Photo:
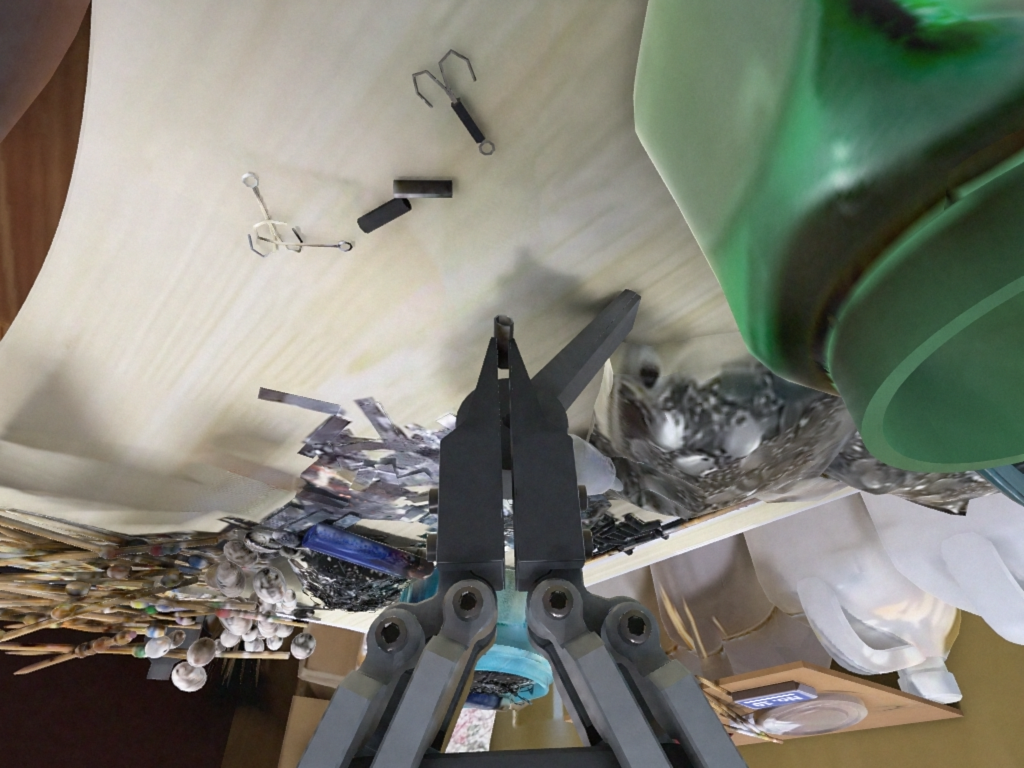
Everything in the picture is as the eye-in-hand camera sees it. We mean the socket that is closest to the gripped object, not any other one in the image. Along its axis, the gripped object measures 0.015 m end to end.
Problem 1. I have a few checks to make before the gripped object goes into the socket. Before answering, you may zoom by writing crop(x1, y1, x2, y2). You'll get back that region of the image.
crop(410, 290, 590, 470)
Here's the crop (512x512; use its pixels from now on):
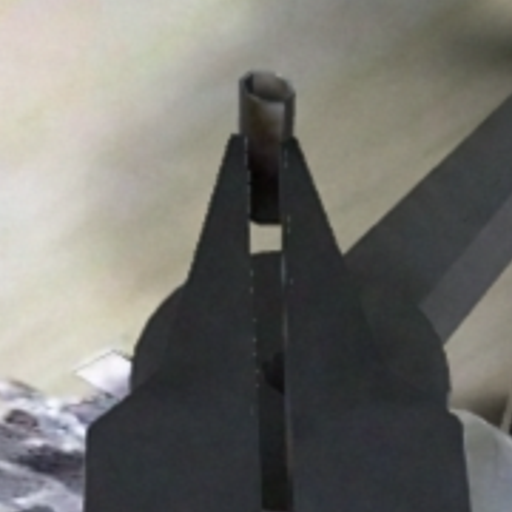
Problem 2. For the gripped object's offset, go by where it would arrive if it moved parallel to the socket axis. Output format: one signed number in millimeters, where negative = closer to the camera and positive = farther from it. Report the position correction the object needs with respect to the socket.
-5.6
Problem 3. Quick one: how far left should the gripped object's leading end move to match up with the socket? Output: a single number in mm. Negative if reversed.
-3.1
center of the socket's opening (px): [290, 373]
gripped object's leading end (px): [264, 209]
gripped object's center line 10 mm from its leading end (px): [265, 128]
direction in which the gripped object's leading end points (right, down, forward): [-0.03, 0.69, 0.72]
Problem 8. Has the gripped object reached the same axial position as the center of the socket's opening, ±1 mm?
no
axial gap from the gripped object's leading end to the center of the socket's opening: 18.7 mm
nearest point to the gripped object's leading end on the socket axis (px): [296, 257]
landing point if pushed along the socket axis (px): [261, 327]
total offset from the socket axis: 6.4 mm
